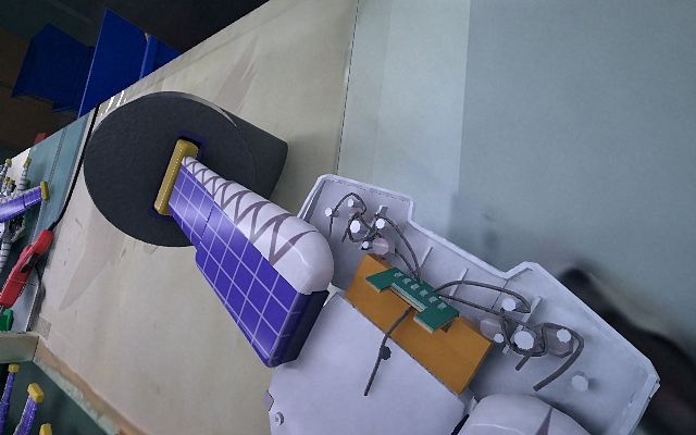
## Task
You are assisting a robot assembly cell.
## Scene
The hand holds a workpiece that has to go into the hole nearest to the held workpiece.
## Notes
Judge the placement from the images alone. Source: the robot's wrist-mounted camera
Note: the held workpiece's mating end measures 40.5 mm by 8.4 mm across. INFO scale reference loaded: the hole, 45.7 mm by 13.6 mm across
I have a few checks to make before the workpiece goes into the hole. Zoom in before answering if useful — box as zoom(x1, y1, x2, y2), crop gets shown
zoom(0, 0, 420, 420)
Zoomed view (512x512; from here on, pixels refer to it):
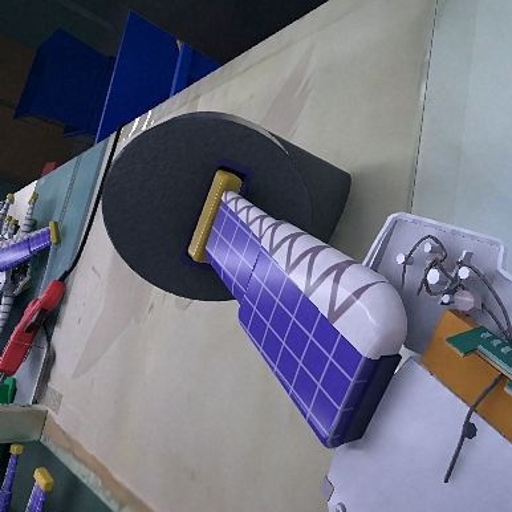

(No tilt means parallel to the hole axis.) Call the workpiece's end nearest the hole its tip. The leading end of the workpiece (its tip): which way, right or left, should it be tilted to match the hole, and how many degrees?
Right, 24.3°

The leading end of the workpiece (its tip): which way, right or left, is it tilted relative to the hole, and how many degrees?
Left, 24.3°

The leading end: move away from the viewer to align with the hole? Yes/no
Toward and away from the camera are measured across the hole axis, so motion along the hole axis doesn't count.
Yes

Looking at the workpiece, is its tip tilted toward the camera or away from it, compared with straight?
toward

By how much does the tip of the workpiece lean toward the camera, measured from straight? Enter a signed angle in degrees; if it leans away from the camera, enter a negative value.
3.9°

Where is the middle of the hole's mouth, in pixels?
[217, 216]

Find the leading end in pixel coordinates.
[210, 213]

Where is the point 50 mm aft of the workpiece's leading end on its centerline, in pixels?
[262, 264]

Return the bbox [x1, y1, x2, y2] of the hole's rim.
[183, 163, 250, 265]

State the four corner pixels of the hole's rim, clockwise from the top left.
[219, 163], [250, 176], [215, 265], [183, 256]

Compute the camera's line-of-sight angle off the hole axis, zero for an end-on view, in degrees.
15.4 degrees

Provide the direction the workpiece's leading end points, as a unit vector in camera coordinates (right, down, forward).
[-0.68, -0.45, 0.57]

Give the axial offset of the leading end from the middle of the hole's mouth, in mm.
2.6 mm

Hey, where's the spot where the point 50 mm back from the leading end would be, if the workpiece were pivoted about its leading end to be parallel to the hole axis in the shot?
[201, 250]

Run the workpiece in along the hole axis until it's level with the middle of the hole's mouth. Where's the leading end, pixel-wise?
[210, 211]
